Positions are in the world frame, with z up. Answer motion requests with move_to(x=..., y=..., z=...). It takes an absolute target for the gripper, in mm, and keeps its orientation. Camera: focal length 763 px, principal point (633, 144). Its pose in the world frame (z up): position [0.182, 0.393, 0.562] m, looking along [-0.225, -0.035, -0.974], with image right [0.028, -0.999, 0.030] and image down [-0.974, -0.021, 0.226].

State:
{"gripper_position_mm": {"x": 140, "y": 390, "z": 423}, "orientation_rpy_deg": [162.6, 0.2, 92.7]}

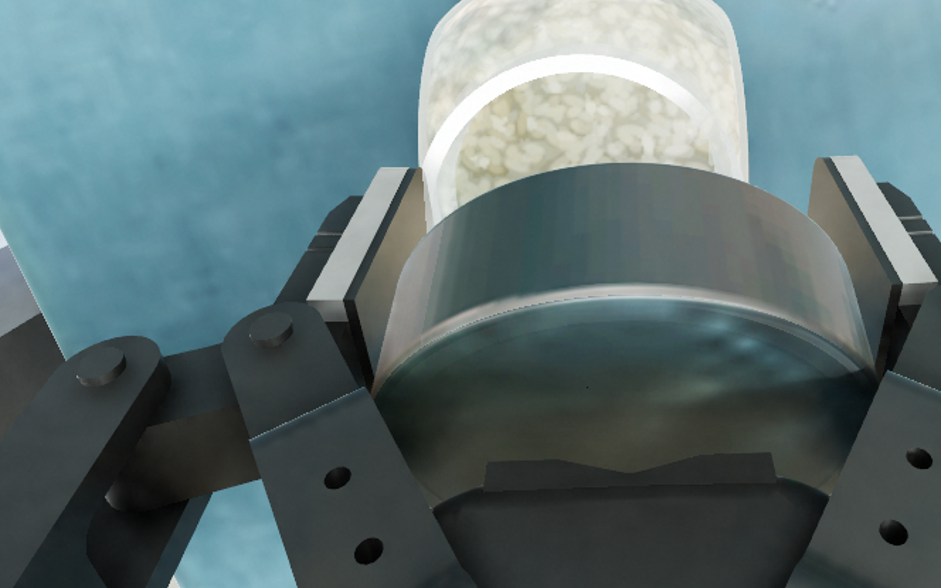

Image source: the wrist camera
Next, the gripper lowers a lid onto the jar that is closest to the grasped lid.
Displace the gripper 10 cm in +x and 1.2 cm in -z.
move_to(x=240, y=390, z=411)
